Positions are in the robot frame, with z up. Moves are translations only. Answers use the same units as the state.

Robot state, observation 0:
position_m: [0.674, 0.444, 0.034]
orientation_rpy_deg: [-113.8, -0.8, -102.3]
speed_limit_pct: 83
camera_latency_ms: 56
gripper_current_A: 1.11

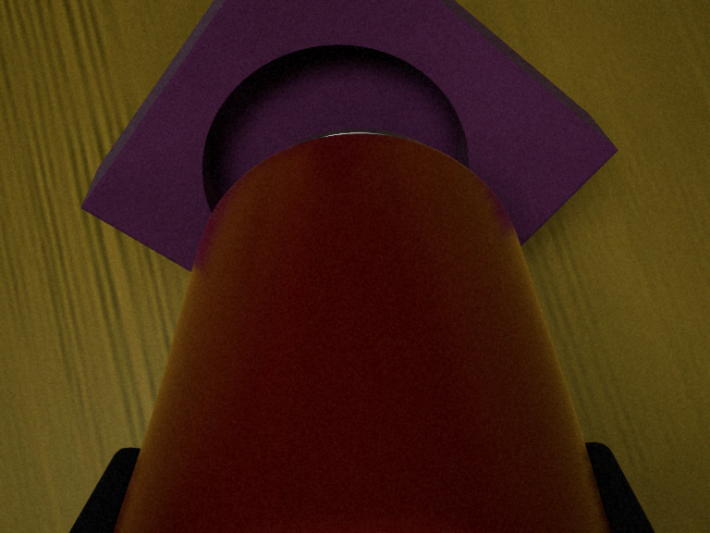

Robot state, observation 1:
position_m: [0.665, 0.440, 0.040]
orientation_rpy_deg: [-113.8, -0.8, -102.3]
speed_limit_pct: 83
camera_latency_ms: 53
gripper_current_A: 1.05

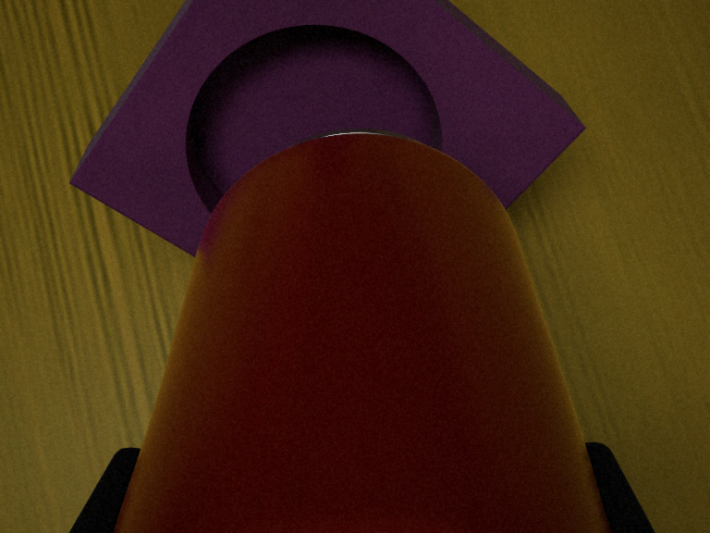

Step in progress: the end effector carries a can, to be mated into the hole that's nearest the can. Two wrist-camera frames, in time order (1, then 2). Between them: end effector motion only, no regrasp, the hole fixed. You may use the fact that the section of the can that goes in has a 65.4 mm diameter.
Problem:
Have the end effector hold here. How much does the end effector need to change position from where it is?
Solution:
[0.000, 0.000, 0.000]
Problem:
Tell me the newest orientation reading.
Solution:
[-113.8, -0.8, -102.3]
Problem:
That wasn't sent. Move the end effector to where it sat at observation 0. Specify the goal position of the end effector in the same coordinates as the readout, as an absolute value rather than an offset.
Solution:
[0.674, 0.444, 0.034]
